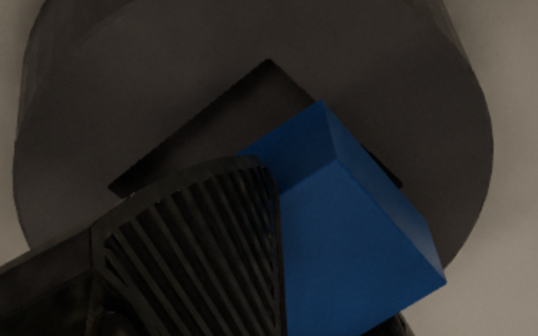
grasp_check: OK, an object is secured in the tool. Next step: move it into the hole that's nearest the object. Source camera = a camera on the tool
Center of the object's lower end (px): [294, 213]
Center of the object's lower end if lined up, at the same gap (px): [263, 219]
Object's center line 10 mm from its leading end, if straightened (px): [304, 266]
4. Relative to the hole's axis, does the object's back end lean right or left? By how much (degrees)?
Right, 1°
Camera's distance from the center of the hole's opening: 16.6 cm
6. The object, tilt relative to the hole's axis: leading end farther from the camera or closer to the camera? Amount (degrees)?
0°
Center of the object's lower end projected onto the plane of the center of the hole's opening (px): [288, 180]
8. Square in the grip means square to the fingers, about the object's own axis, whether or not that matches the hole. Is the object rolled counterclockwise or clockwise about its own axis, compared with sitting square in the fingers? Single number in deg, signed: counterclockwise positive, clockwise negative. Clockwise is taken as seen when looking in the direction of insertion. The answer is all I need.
1
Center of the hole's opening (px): [258, 185]
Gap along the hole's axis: 6.8 mm
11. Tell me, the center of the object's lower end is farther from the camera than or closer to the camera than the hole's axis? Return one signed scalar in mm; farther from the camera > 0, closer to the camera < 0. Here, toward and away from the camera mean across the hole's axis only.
-0.1
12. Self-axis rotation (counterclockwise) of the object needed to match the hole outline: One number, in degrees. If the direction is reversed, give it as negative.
6
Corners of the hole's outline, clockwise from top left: [106, 186], [268, 56], [405, 184], [248, 299]
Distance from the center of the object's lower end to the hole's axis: 3.9 mm
